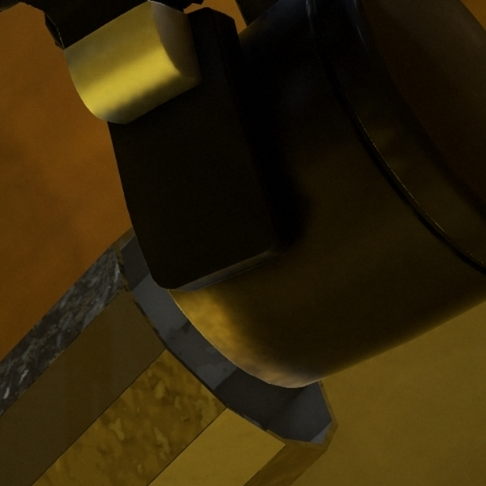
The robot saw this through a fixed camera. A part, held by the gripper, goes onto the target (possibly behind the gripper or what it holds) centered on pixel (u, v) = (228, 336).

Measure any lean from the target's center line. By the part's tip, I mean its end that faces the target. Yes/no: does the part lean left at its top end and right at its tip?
no
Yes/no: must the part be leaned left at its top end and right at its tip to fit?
yes
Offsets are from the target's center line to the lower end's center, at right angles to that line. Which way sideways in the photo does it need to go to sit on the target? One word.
right
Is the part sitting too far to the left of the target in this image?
Yes
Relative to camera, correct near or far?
Near
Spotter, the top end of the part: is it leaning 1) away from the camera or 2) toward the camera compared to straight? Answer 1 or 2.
2
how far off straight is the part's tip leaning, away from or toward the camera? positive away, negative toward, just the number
+9°
